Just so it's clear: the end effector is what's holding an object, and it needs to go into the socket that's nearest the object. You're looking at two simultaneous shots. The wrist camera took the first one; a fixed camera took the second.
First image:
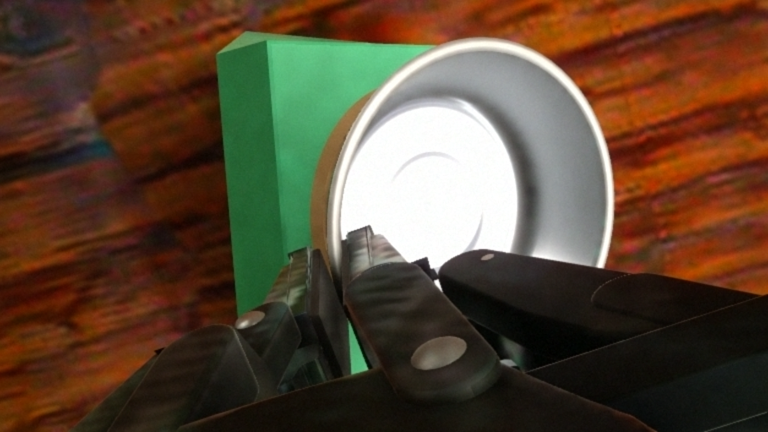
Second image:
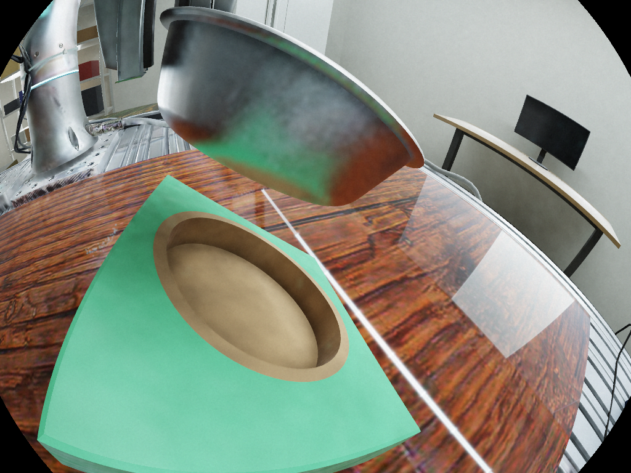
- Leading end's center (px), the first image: [430, 208]
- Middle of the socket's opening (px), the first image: [420, 214]
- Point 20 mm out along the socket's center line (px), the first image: [471, 215]
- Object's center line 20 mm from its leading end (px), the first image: [482, 217]
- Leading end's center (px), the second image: [253, 153]
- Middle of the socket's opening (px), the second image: [262, 280]
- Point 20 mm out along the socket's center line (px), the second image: [298, 235]
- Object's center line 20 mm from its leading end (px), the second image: [291, 90]
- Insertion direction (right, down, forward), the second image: [-0.62, 0.76, 0.20]
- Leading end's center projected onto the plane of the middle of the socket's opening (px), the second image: [195, 242]
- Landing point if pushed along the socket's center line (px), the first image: [348, 208]
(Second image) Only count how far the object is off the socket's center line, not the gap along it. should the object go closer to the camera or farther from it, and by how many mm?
farther from the camera, 5.0 mm
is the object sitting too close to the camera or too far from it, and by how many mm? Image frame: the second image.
too close to the camera, 5.0 mm
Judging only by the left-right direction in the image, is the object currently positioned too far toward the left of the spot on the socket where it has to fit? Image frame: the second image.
Yes
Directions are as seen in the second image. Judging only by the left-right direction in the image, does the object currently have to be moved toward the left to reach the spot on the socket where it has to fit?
No
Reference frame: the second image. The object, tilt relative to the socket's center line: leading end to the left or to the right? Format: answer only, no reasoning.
Right
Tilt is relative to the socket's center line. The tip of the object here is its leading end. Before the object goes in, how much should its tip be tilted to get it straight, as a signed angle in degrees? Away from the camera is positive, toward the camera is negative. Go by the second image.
-8°
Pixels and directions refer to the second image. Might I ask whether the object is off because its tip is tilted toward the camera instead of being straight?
No
